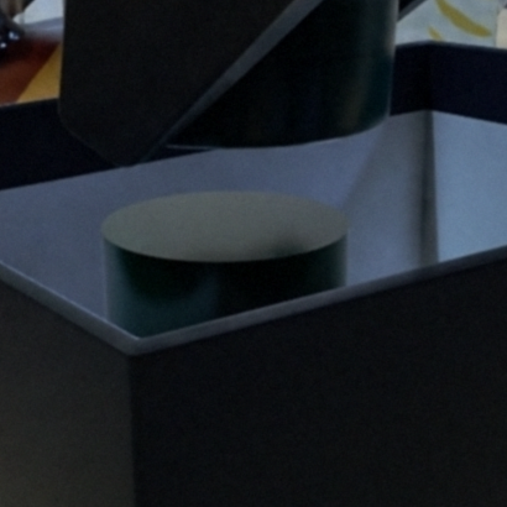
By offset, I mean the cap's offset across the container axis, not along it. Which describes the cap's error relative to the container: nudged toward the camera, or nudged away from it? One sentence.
It's nudged away from the camera.
